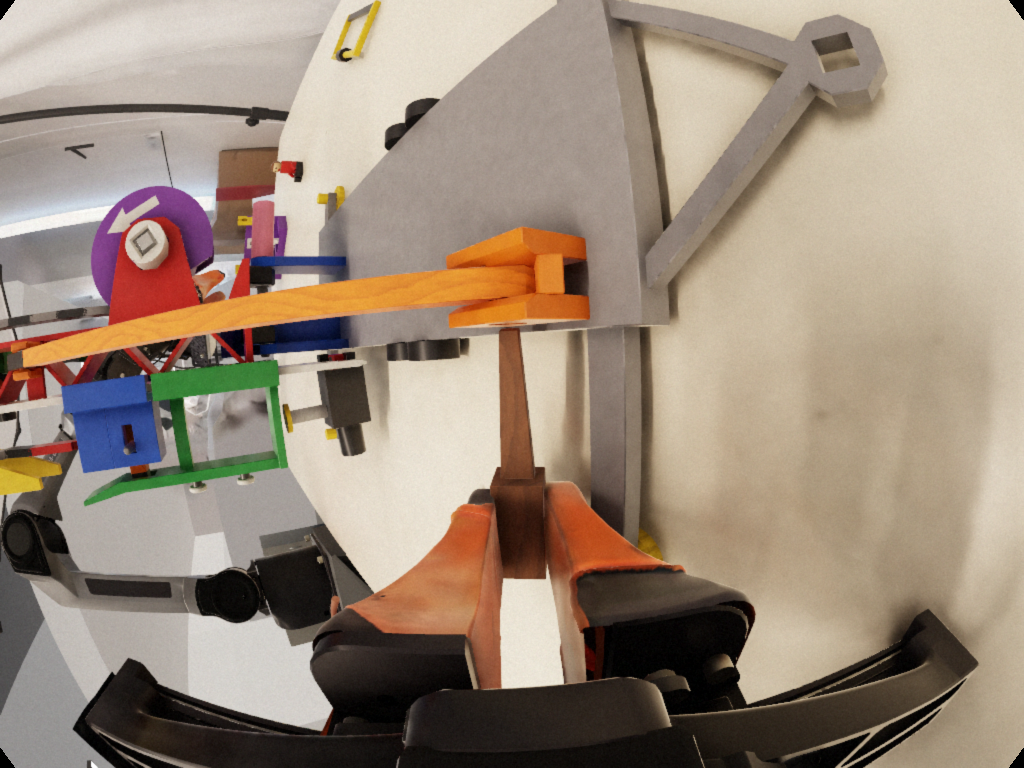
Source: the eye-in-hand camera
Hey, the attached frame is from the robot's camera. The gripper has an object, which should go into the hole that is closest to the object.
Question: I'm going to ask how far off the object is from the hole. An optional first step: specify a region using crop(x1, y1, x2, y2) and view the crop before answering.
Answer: crop(430, 310, 600, 480)
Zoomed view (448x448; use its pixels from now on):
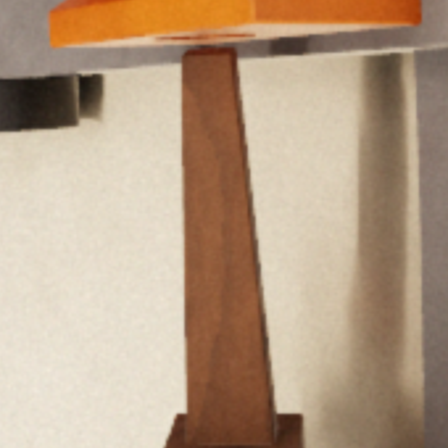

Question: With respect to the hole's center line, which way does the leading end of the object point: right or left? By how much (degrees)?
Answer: 0°

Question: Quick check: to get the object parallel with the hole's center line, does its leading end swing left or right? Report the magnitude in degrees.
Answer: 0°

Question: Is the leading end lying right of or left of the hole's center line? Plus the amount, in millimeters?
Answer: Right, 0.3 mm

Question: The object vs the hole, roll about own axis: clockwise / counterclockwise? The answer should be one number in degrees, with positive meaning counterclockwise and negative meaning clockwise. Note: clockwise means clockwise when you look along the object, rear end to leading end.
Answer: +7

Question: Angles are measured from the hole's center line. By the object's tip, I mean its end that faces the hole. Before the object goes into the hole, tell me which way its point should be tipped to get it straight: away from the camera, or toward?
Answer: Away

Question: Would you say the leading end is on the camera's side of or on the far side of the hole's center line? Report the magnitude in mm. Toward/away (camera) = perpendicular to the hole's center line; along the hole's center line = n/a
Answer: Unclear from this view: somewhere between 14.0 mm to the camera's side and 9.0 mm to the far side. A closer look or another angle would help.
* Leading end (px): [208, 50]
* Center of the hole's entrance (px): [204, 35]
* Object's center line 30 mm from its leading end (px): [227, 348]
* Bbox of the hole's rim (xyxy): [156, 31, 250, 40]
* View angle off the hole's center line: 87°
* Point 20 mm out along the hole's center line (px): [218, 242]
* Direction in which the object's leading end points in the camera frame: [-0.06, -0.97, -0.25]
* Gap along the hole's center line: 1.5 mm
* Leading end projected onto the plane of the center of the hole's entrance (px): [207, 34]
